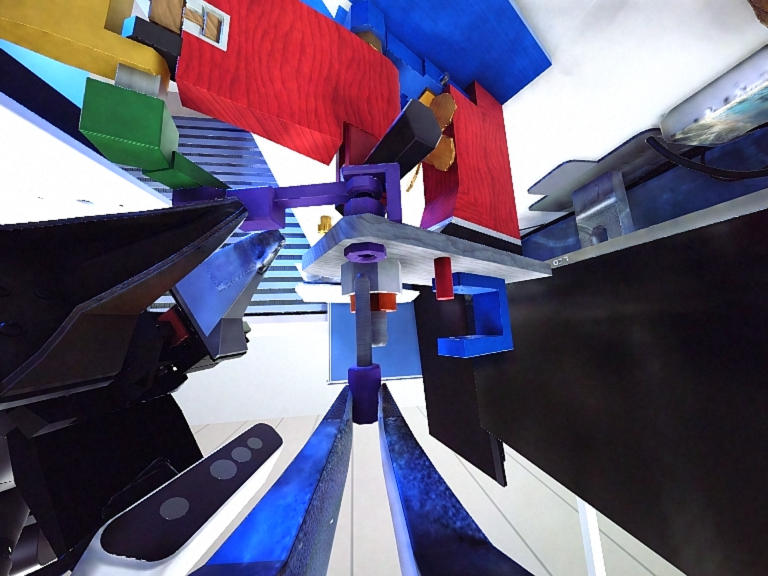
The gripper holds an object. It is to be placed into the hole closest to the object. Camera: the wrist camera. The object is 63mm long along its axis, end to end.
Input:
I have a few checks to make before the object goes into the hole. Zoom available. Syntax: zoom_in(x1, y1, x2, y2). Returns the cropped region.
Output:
zoom_in(310, 240, 410, 340)
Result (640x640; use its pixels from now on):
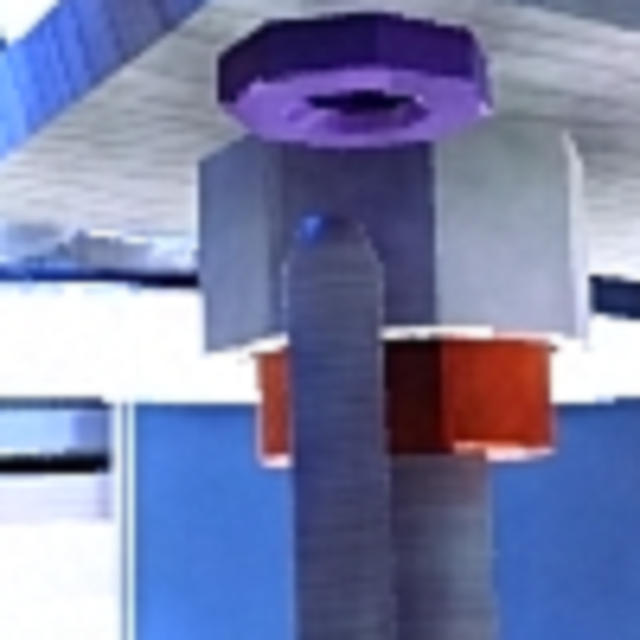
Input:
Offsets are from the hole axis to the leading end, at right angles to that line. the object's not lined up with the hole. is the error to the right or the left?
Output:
to the left
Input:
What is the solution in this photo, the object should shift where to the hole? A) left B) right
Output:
B
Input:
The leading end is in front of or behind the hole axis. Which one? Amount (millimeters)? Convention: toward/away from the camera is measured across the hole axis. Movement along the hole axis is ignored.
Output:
behind, 4.5 mm
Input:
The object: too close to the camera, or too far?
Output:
Too far
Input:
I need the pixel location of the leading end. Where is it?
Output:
[330, 217]
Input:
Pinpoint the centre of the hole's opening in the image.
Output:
[357, 113]
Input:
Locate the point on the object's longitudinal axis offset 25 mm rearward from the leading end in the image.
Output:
[341, 563]
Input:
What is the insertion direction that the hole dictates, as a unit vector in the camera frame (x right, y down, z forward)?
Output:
[-0.04, -0.99, 0.16]
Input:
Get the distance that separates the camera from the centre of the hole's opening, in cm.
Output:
10.6 cm
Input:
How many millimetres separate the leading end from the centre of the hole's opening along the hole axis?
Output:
6.6 mm
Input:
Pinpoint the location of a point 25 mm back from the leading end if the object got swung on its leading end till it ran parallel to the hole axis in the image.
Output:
[338, 564]
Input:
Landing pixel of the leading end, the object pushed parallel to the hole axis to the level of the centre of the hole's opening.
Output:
[328, 131]
